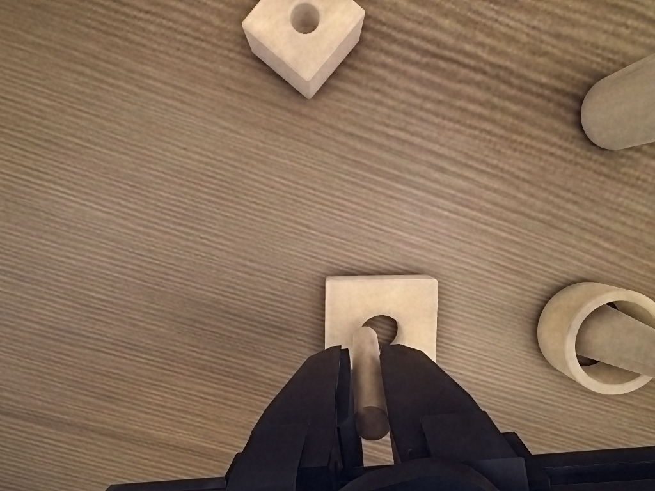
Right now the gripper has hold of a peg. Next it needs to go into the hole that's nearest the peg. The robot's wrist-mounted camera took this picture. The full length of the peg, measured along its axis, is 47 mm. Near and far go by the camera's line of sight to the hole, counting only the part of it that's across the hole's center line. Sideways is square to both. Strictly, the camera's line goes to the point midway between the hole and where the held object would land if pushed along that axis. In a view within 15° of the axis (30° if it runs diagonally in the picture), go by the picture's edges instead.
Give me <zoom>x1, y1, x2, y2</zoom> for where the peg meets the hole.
<zoom>280, 240, 430, 390</zoom>
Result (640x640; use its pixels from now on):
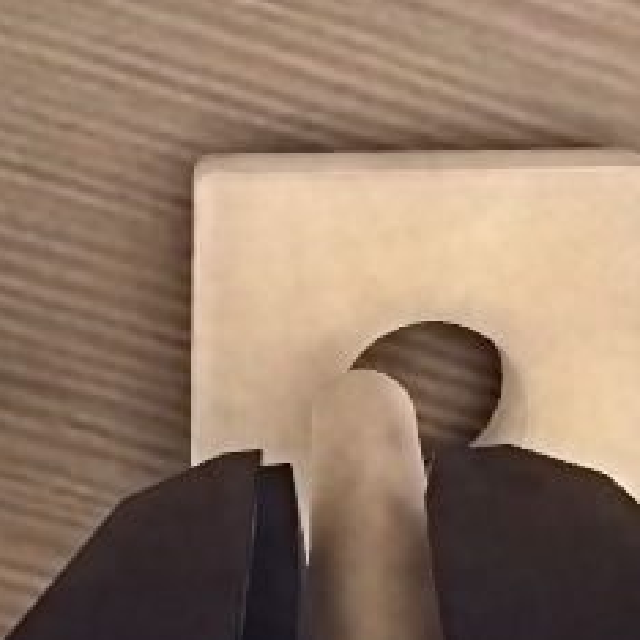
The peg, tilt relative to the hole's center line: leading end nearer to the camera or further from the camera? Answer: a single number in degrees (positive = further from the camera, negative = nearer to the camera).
0
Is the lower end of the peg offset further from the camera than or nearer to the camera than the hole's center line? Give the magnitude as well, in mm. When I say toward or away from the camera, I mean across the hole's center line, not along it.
nearer, 4.7 mm
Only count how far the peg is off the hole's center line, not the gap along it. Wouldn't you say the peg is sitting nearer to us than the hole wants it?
Yes
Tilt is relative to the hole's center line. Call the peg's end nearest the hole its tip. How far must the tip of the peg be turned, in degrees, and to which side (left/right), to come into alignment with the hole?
7 degrees, left
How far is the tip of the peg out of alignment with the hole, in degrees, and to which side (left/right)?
7 degrees, right
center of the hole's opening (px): x=433, y=418
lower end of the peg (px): x=362, y=414
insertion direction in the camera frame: [-0.03, -0.09, 1.00]
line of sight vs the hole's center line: 24°
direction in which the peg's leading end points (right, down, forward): [0.09, -0.14, 0.99]
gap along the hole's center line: 4.1 mm
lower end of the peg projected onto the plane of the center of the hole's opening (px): x=356, y=397
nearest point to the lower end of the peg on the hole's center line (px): x=442, y=435
